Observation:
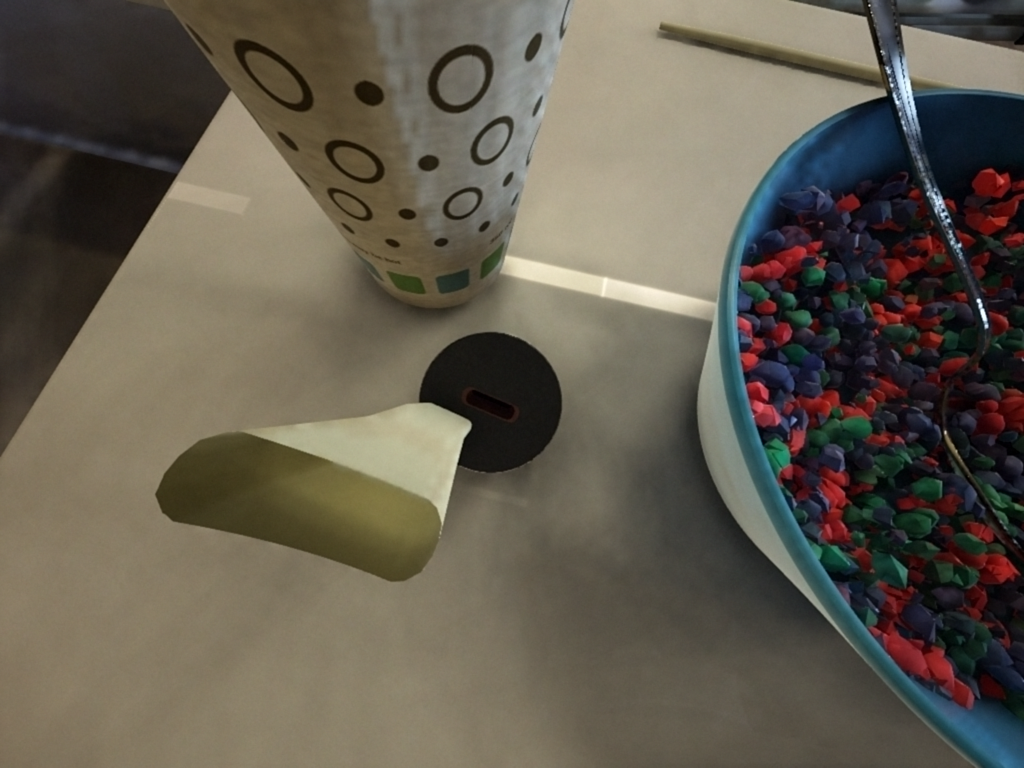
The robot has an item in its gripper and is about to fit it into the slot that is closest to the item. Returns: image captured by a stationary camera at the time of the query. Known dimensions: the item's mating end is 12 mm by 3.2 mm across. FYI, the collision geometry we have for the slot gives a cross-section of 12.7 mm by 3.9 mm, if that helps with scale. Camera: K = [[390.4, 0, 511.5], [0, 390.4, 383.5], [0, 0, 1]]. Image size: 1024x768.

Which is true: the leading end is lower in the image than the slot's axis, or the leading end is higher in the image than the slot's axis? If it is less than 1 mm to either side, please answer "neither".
Lower
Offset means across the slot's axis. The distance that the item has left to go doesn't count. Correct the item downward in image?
No
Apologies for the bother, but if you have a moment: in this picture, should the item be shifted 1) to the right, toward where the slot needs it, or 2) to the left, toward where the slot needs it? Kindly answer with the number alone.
1
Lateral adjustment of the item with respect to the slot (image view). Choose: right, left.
Right
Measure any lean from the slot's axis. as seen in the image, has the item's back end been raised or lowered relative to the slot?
it's been raised.
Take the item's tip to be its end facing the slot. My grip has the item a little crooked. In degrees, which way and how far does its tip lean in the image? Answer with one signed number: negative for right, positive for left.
3°
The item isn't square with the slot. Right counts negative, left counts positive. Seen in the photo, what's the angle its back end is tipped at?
-3°
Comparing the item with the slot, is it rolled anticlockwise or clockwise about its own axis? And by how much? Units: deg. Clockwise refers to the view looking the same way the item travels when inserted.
Clockwise, 2°
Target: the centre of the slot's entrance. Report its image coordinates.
(490, 404)
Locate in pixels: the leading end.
(448, 417)
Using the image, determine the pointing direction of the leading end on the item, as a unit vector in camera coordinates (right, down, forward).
[-0.06, 0.06, 1.00]
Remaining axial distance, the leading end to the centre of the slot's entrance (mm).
Unclear when looking along the axis: roughly 0 to 9 mm. A look from the side would settle it.
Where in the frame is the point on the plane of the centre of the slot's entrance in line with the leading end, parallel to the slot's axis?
(451, 413)
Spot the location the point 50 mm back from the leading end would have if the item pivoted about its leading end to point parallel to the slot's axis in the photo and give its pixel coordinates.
(374, 519)
